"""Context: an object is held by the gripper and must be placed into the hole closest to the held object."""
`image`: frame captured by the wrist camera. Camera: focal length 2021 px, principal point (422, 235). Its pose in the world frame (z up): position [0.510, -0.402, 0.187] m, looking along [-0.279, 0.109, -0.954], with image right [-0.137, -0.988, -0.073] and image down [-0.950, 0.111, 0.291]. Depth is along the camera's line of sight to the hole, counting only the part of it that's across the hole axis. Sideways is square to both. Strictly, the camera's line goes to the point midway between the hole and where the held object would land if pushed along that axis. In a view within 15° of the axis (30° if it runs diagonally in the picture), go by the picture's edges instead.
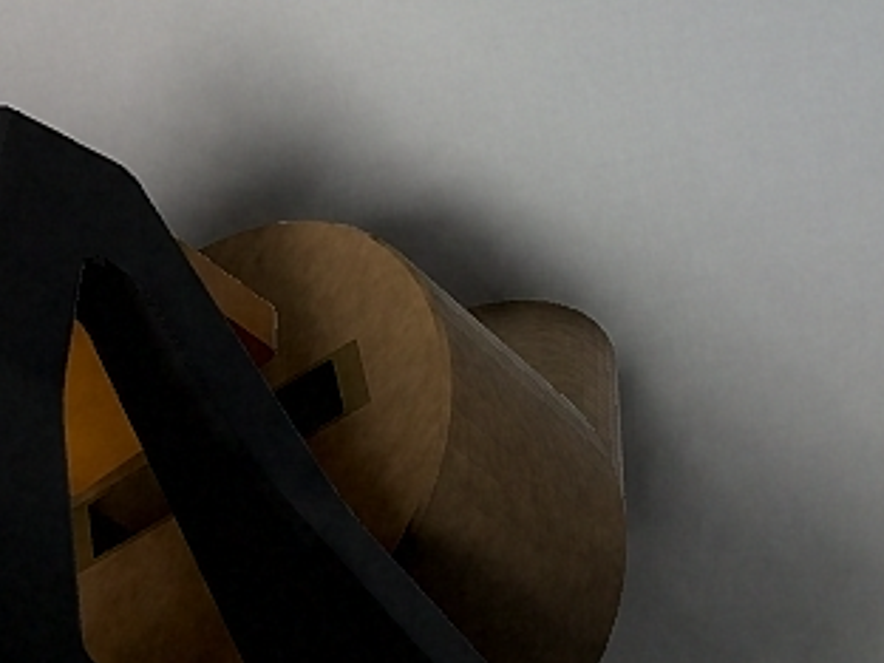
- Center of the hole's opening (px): (211, 459)
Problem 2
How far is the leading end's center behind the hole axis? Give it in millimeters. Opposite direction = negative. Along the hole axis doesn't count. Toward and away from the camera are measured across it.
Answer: 4.3
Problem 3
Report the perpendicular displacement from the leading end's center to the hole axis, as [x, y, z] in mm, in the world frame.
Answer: [-1.9, -1.7, 3.9]
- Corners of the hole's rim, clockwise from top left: (87, 504), (332, 358), (344, 411), (93, 559)
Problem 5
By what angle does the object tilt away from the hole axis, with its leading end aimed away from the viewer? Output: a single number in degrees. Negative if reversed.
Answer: -12
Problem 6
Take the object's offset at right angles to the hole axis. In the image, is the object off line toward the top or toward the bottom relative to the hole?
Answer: Toward the top
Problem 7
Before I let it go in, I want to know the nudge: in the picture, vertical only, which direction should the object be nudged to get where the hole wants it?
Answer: Down
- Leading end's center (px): (174, 408)
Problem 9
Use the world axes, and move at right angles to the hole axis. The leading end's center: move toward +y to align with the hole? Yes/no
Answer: No
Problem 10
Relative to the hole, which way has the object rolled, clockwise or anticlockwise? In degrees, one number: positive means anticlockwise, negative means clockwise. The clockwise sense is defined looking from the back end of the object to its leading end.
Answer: -4
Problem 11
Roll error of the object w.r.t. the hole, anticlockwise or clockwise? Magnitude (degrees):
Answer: Clockwise, 4°
